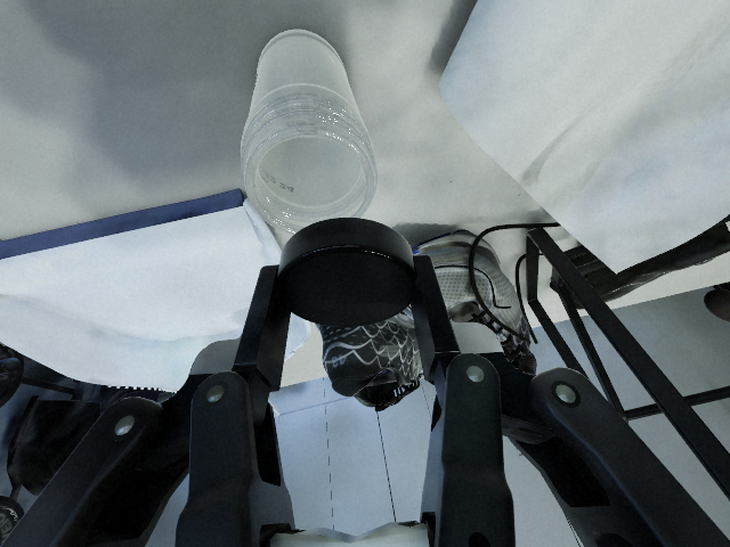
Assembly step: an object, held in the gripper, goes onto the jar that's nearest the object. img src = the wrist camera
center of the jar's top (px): [313, 192]
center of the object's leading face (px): [348, 267]
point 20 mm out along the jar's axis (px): [316, 234]
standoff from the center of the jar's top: 0.013 m
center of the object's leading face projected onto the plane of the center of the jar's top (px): [343, 242]
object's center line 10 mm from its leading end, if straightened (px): [351, 288]
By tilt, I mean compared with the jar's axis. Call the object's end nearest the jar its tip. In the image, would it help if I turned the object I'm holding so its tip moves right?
No
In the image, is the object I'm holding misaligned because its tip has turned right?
Yes
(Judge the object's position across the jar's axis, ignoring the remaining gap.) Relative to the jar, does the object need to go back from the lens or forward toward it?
Forward toward the lens, 25 mm.
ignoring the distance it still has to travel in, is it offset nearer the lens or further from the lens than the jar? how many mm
further from the lens, 25 mm
